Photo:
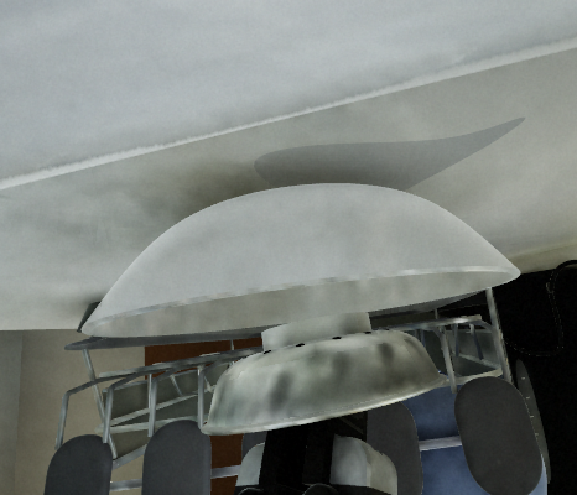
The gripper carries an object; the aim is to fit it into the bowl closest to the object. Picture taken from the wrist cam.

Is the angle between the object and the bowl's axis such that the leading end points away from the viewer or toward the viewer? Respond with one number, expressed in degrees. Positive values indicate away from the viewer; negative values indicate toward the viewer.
4
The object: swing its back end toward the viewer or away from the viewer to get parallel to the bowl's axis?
away
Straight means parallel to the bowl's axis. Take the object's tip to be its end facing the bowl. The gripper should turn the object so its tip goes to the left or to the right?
So the tip goes to the right.
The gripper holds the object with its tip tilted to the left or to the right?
The tip is tilted to the left.
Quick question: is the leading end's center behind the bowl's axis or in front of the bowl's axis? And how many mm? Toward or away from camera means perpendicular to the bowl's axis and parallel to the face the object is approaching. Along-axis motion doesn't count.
Unclear from this view: probably between 9.0 mm in front and 16.0 mm behind. A closer look or another angle would help.
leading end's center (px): [315, 323]
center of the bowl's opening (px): [314, 309]
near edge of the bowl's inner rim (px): [311, 282]
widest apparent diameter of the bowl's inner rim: 415 px
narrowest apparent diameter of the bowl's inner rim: 36 px
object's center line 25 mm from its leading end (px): [327, 397]
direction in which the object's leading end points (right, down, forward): [-0.19, -0.94, 0.28]
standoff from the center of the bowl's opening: 5.3 mm
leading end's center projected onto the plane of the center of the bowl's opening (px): [314, 308]
